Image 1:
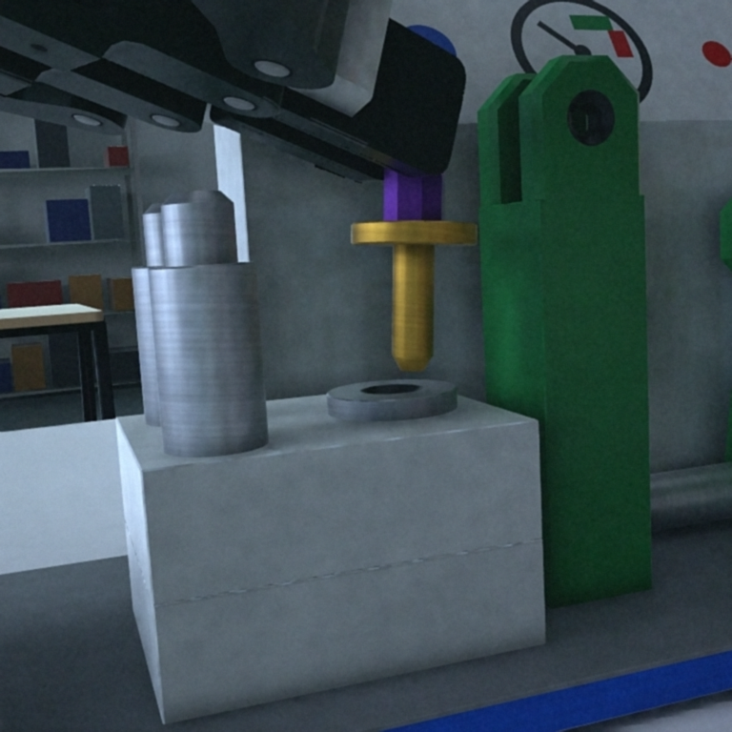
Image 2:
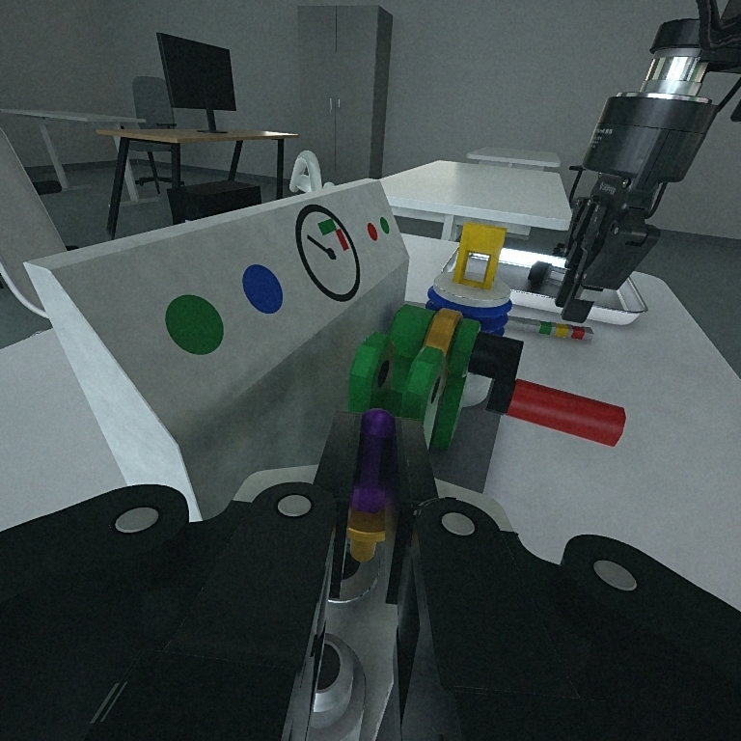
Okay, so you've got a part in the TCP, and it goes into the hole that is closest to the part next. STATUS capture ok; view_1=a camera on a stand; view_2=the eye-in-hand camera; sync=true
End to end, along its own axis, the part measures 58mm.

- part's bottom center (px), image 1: (412, 370)
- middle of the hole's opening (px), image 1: (391, 389)
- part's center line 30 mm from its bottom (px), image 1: (414, 213)
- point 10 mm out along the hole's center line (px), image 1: (388, 339)
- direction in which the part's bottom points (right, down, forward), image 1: [-0.01, 1.00, 0.10]
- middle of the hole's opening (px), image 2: (341, 560)
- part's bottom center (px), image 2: (361, 555)
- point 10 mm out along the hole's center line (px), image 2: (341, 543)
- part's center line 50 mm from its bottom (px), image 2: (375, 438)
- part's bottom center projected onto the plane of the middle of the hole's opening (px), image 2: (361, 562)
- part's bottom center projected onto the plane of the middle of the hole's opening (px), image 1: (413, 391)

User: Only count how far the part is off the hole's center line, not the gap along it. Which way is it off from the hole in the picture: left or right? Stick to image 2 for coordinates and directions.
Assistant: Right

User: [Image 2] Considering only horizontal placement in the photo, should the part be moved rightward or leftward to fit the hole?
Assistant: It should be moved leftward.

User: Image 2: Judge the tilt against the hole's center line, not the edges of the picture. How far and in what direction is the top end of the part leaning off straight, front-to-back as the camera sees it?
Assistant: 4° away from the camera

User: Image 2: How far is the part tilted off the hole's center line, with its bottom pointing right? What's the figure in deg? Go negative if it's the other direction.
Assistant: -1

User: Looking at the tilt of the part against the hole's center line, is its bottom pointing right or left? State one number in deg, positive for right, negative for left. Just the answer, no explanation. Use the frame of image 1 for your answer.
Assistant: -4

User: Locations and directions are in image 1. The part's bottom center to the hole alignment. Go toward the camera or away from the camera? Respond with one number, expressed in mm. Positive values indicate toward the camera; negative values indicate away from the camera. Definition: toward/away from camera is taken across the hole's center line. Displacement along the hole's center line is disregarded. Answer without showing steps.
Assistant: -5.0

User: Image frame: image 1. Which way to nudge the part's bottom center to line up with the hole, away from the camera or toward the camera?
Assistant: away
